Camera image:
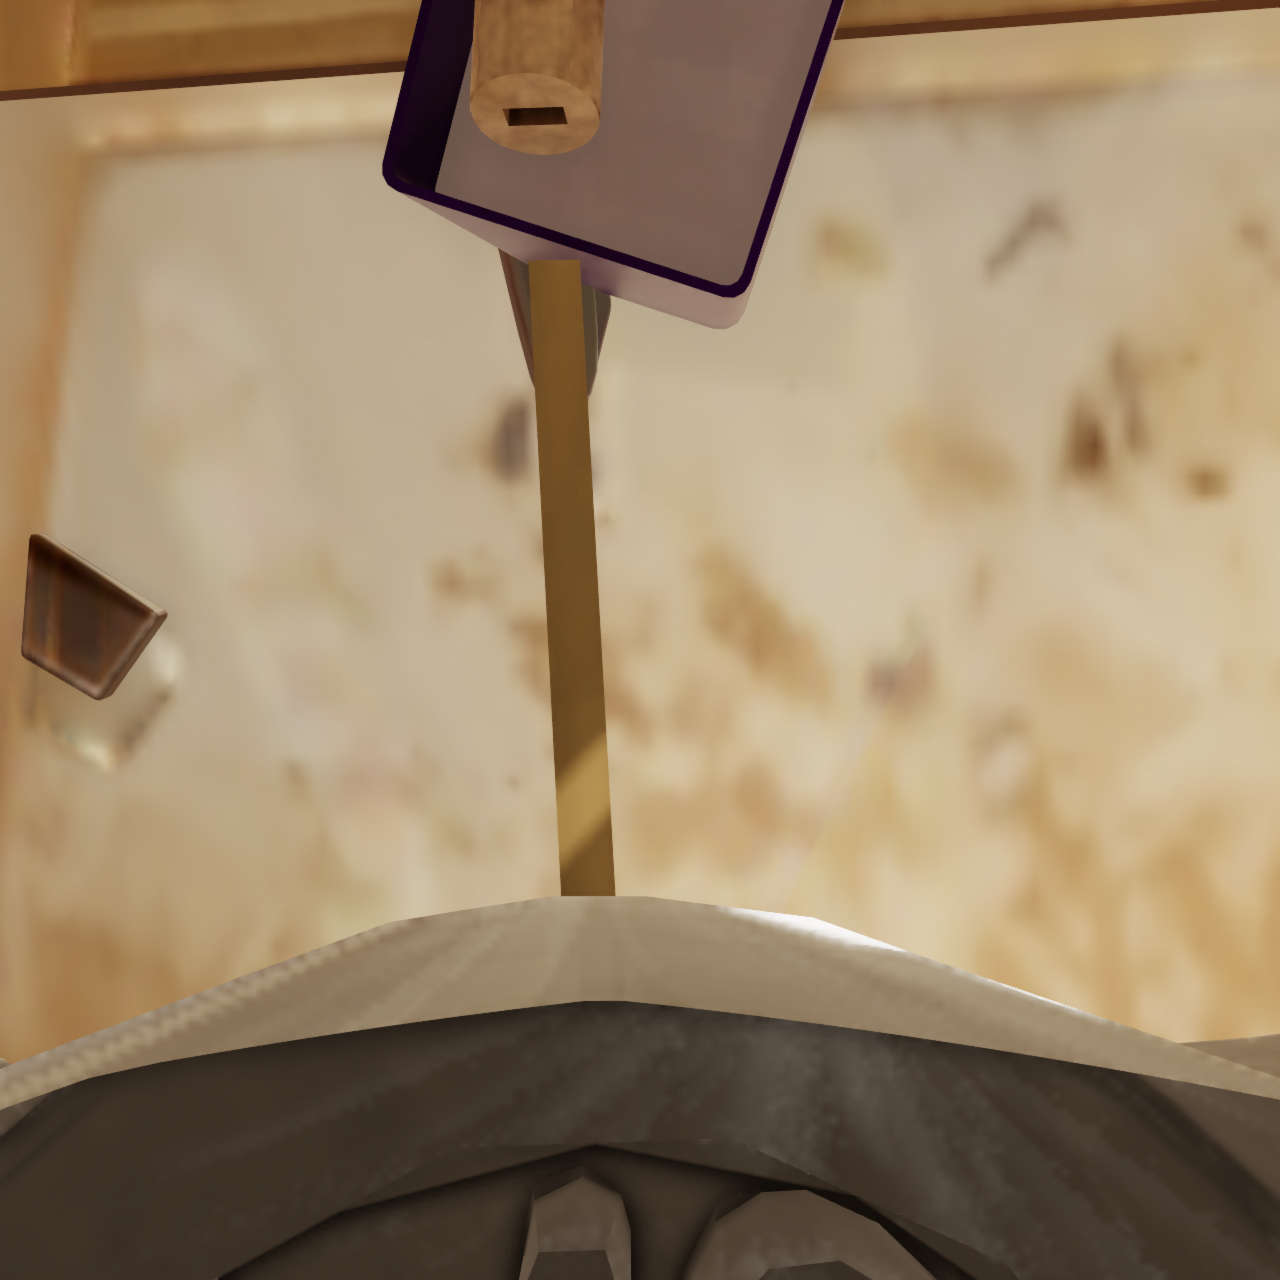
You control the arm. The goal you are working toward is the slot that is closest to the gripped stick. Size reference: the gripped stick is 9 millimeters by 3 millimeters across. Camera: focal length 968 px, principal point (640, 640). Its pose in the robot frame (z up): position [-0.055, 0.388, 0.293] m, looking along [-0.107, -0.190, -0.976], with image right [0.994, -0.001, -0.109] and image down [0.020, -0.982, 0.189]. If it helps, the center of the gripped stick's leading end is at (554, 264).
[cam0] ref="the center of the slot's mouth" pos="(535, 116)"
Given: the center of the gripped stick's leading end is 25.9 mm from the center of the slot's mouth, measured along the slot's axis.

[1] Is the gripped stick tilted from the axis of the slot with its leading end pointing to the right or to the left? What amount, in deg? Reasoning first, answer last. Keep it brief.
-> Leading end at (554, 264)
50 mm back along its center line: (569, 543)
If it were straight, that would be at (542, 542)
The difference has a component of 26.8 px to the right
At about 5.84 px/mm, that's 26.8 / 5.84 = 4.6 mm
Its tail end leans asin(4.6 / 50) = 5° that way, so its leading end points to the left
=> left, 5°

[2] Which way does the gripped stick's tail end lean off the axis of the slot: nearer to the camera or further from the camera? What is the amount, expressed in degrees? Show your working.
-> If it were straight, the gripped stick would be seen about 63° from end-on
It's seen about 64° from end-on
Its tail end leans 64 - 63 = 1° further from the camera, so its leading end points nearer to the camera
=> further, 1°

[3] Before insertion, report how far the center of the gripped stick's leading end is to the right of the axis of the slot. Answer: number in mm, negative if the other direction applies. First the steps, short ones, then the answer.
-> Leading end at (554, 264), slot at (535, 116)
Gap along the axis ≈ 25.9 mm
Pushed straight in, it lands at (559, 125)
Its miss has a component of 25.1 px to the right
Scale that way ≈ 5.67 px/mm
Offset = 25.1 / 5.67 = 4.4 mm
=> 4.4

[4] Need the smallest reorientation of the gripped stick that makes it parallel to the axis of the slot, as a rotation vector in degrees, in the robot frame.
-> [-2, -1, -5]

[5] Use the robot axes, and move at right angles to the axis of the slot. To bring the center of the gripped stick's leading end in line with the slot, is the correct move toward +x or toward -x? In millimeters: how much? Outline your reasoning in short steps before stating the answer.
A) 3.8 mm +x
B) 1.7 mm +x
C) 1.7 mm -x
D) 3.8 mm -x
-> Move to the right ≈ -4.4 mm, along [0.97, -0.07, -0.21]
Move further from the camera ≈ -1.9 mm, along [-0.22, -0.28, -0.93]
x: -4.4 × 0.97 + -1.9 × -0.22 = -3.8 mm
=> D

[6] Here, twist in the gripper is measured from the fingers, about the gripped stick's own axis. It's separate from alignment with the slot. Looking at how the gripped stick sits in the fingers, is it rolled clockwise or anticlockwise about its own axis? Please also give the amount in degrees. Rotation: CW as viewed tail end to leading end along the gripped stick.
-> clockwise, 2°

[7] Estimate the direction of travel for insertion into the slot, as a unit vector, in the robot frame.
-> [0.00, 0.96, -0.29]

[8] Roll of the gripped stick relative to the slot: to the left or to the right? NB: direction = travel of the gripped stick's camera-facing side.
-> right

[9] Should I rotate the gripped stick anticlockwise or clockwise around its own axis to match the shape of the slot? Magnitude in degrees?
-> anticlockwise, 10°

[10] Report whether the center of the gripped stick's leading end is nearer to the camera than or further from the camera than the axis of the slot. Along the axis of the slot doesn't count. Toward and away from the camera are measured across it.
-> further

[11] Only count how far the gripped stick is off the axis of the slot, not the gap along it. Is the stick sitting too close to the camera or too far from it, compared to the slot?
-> Too far

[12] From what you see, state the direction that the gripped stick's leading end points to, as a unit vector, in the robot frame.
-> [-0.09, 0.96, -0.26]
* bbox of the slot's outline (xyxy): [502, 106, 567, 126]
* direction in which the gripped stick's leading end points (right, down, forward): [-0.06, -0.99, 0.08]
